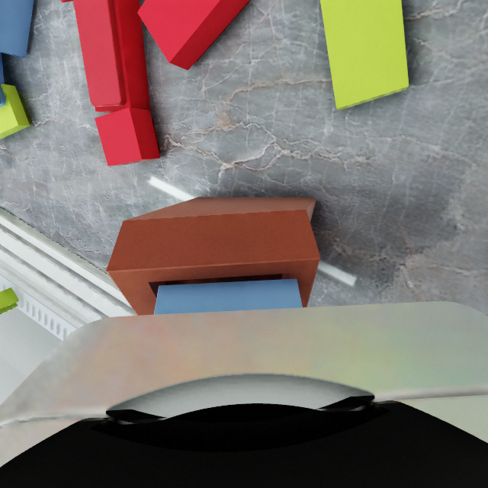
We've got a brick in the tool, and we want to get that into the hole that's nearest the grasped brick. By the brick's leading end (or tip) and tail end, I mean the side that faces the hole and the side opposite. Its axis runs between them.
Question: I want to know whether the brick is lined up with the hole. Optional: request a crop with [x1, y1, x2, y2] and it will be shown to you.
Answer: [110, 160, 380, 430]
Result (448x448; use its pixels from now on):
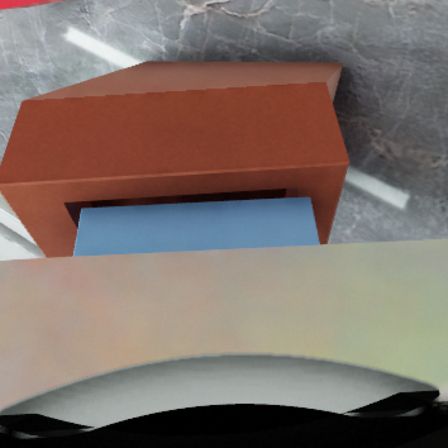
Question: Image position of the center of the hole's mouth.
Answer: (186, 225)
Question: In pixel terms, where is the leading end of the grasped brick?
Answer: (199, 230)
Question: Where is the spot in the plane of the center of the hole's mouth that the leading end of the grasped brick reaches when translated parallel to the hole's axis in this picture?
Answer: (199, 228)
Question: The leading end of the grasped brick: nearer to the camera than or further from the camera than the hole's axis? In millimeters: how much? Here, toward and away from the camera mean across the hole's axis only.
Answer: 2 mm further
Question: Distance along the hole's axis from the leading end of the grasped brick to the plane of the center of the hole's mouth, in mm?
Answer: 1 mm
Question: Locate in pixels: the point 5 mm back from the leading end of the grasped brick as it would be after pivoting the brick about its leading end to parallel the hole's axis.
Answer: (199, 244)
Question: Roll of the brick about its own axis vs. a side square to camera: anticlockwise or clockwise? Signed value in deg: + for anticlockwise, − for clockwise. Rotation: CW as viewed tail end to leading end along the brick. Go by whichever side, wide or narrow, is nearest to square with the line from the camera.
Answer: 2
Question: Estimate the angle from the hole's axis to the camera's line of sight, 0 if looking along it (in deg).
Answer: 59
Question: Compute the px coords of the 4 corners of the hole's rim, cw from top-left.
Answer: (63, 202), (298, 187), (290, 245), (92, 257)
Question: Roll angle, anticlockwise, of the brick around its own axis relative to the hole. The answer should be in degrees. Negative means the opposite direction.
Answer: -1
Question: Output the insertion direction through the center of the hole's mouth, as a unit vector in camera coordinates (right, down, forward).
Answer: [-0.05, -0.75, 0.66]
